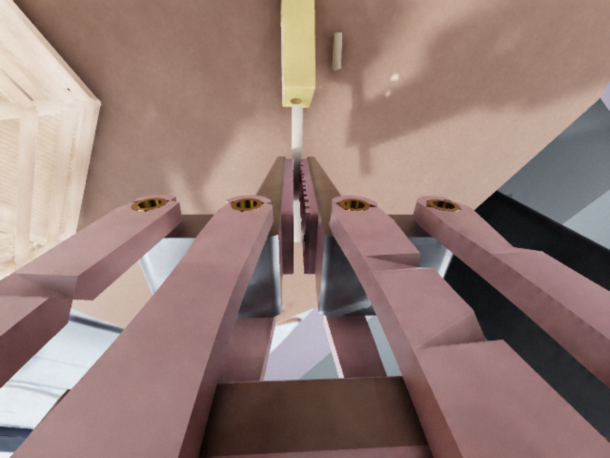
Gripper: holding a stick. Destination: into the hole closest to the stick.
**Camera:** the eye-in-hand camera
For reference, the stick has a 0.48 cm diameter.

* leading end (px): x=297, y=106

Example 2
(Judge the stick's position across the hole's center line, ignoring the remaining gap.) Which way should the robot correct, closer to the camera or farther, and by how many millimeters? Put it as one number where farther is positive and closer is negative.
+2.8 mm

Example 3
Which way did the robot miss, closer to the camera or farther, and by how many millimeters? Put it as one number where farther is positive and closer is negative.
-2.8 mm

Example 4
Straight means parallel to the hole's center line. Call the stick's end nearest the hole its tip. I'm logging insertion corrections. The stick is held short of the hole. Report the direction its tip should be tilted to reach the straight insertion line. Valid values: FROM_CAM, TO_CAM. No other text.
FROM_CAM
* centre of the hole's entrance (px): x=296, y=101
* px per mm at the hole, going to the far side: 1.1
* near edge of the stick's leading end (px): x=297, y=105
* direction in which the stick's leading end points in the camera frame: [0.02, -0.96, -0.29]

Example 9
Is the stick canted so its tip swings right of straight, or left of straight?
Right

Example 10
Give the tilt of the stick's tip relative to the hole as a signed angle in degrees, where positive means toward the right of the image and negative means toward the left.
+2°
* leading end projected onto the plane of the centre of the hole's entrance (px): x=297, y=98
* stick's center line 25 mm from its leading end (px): x=296, y=165
